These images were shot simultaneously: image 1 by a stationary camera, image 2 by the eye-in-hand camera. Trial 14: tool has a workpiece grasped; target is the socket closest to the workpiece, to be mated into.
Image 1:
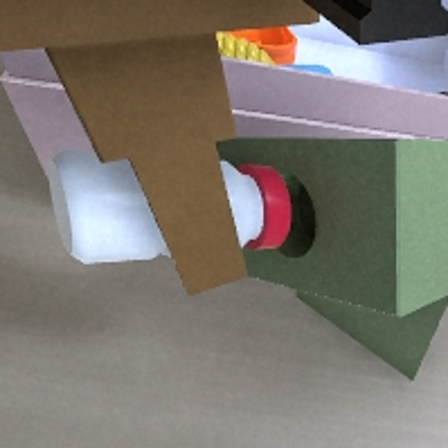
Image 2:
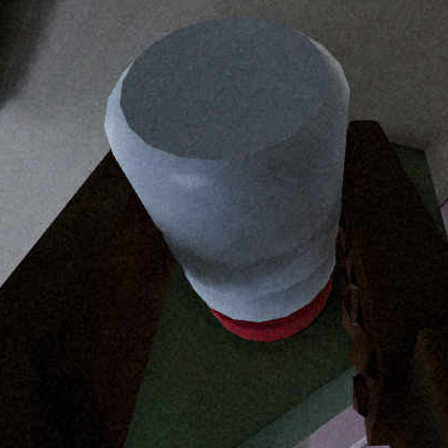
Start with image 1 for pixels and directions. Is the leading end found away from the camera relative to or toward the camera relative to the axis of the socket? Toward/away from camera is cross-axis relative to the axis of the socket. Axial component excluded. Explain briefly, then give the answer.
Image 1: leading end at (272, 207), socket at (286, 215)
Image 2: leading end at (269, 275), socket at (275, 269)
Let g be the gap along the axis, d the offset away from image 1's camera, and s the offset downward in image 1
s ≈ -2.5 mm
In image 1 it looks 2.9 mm out along the axis: 0.78 g + 0.62 d + 0.01 s = 2.9
In image 2 it looks -1.4 mm across the axis (right is positive): 1.0 d - 0.03 s = -1.4
Solving: g = 4.9 mm, d = -1.5 mm
So: toward

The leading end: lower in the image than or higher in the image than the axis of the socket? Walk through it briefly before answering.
Leading end at (272, 207), socket at (286, 215)
Gap along the axis ≈ 4.8 mm
Pushed straight in, it lands at (287, 206)
Its miss has a component of 9.5 px up in the image
Scale that way ≈ 3.81 px/mm
Offset = 9.5 / 3.81 = 2.5 mm
So: higher

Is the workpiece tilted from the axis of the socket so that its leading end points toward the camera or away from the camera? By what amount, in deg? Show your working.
If it were straight, the workpiece would be seen about 53° from end-on
It's seen about 63° from end-on
Its back end leans 63 - 53 = 10° away from the camera, so its leading end points toward the camera
So: toward, 10°

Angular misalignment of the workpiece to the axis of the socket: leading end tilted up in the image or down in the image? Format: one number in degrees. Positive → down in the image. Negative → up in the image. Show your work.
Leading end at (272, 207)
30 mm back along its center line: (142, 207)
If it were straight, that would be at (155, 221)
The difference has a component of 15.8 px up in the image
At about 4.96 px/mm, that's 15.8 / 4.96 = 3.2 mm
Its back end leans asin(3.2 / 30) = 6° that way, so its leading end points down in the image
So: 6
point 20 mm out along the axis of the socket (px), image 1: (219, 225)
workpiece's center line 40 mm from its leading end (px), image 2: (232, 108)
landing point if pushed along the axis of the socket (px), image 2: (277, 285)
